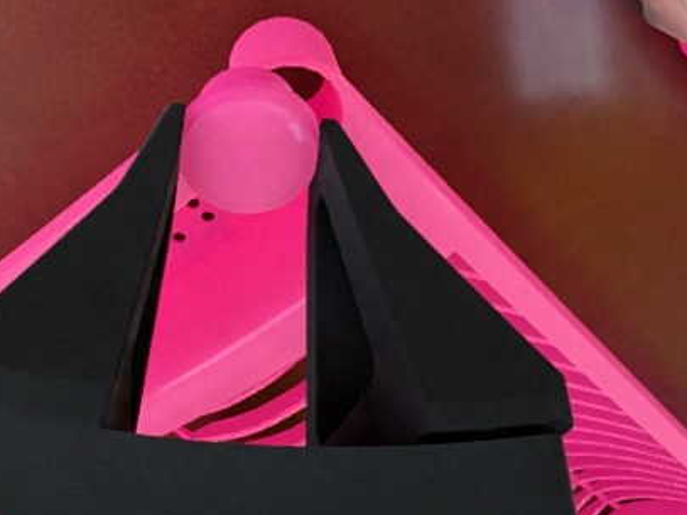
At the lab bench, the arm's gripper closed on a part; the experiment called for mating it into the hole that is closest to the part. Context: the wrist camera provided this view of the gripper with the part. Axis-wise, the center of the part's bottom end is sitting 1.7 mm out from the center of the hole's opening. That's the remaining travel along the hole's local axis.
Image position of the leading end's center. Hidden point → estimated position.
[246, 110]

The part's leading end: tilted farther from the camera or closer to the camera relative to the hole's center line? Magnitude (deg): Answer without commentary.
5.0° closer

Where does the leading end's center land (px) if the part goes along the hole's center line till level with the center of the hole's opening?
[246, 107]

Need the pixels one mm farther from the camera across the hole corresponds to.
4.0

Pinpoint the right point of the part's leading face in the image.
[296, 105]

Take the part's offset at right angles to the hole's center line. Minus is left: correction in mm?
9.5 mm

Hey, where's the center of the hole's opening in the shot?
[290, 115]

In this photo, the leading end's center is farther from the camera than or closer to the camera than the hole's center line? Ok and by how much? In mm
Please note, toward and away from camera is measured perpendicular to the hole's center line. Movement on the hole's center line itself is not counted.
2.9 mm closer

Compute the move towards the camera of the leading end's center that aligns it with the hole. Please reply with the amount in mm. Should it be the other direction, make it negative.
-2.9

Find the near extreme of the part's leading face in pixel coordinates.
[242, 66]

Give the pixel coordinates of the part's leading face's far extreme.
[251, 152]

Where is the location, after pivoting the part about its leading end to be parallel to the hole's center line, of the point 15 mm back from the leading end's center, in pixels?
[247, 140]
